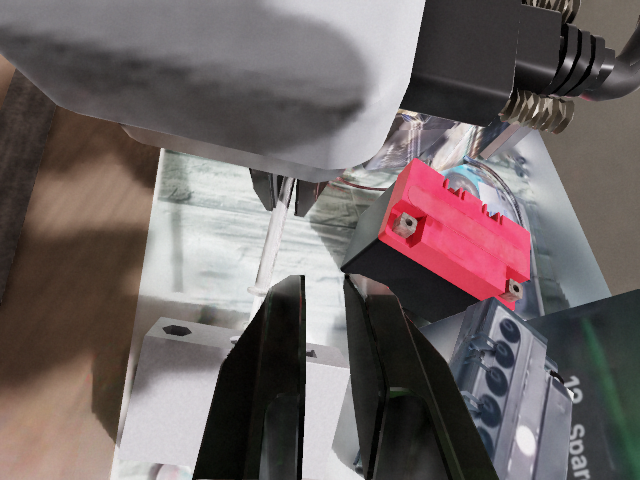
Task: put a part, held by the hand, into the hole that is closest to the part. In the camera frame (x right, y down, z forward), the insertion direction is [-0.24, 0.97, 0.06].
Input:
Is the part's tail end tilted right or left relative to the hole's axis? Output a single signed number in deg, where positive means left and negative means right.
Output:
0

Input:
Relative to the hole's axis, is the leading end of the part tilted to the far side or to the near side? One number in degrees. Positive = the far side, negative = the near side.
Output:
+1

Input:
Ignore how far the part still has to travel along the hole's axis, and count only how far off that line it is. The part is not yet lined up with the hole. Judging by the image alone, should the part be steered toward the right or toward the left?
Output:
Toward the left

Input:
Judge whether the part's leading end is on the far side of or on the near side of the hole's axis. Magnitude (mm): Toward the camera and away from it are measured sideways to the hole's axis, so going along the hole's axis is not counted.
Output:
3.3 mm to the near side

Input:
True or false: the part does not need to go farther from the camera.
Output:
False

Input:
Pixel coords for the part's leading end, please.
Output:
[251, 328]

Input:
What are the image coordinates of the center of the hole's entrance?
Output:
[243, 341]

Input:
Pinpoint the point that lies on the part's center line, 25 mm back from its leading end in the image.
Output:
[264, 277]

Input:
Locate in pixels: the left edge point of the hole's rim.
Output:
[229, 339]

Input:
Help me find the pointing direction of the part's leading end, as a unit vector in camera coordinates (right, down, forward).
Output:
[-0.24, 0.97, 0.07]

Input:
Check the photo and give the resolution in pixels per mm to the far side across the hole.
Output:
0.8

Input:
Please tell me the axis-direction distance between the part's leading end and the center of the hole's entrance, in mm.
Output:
8.4

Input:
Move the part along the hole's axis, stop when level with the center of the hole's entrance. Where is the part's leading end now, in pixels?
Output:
[247, 345]
